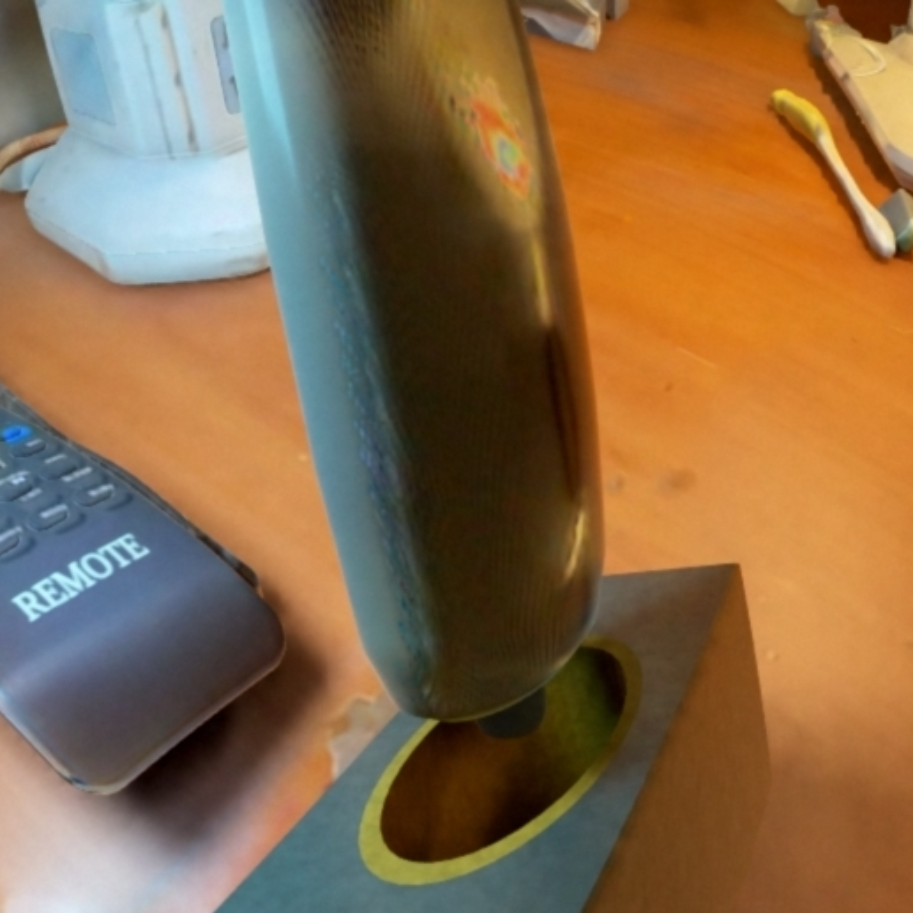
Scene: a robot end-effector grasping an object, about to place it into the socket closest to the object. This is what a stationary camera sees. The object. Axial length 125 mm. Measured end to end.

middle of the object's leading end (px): (510, 722)
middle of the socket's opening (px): (511, 738)
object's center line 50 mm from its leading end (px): (427, 197)
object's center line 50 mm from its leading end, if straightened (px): (339, 221)
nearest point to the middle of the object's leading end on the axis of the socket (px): (507, 726)
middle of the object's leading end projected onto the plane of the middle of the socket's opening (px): (514, 734)
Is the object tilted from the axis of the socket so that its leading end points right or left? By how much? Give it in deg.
left, 9°
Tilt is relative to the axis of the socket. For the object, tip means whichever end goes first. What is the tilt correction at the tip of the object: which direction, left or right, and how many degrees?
Right, 9°
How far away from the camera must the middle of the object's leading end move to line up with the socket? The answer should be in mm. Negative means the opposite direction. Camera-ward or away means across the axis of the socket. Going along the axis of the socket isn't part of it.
-0.5
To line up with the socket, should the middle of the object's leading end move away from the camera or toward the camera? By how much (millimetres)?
toward, 0.5 mm
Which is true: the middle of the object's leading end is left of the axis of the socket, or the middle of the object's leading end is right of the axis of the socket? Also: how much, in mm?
right, 0.5 mm
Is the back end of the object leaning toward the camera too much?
Yes
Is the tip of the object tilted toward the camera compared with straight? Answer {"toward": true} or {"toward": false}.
{"toward": false}
